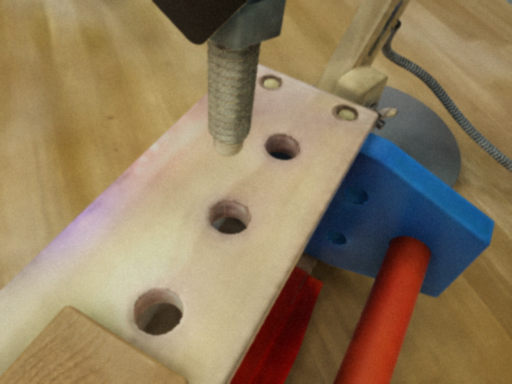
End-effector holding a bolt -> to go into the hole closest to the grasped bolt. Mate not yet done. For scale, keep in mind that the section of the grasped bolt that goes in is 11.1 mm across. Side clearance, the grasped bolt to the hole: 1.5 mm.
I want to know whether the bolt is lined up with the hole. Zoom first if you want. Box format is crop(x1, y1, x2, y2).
crop(80, 20, 360, 300)
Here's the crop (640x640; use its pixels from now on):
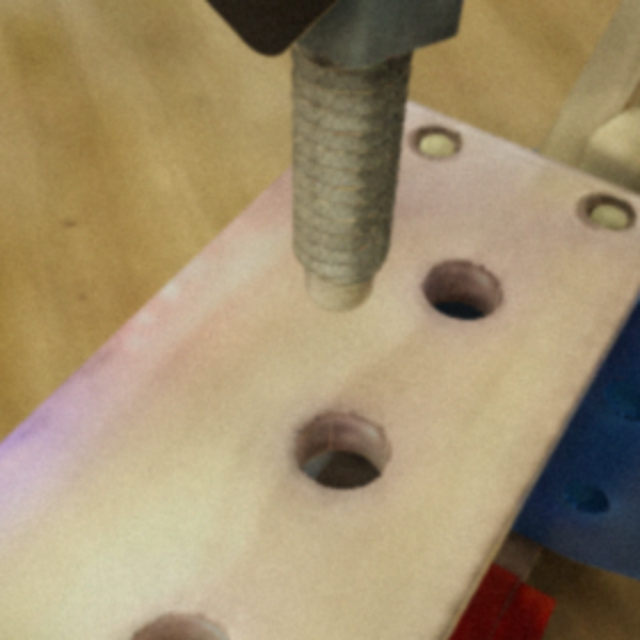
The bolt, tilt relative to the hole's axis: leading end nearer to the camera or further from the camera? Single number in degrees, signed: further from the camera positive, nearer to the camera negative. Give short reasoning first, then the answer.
Leading end at [338, 287]
30 mm back along its center line: [349, 97]
If it were straight, that would be at [351, 77]
The difference has a component of 19.0 px nearer to the camera
At about 5.94 px/mm, that's 19.0 / 5.94 = 3.2 mm
Its top leans asin(3.2 / 30) = 6° that way, so its leading end points further from the camera
So: +6
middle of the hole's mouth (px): [343, 448]
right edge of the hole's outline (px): [389, 451]
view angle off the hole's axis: 35°
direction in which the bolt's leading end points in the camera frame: [-0.09, 0.53, 0.84]
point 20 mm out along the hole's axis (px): [349, 364]
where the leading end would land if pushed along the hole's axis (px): [329, 445]
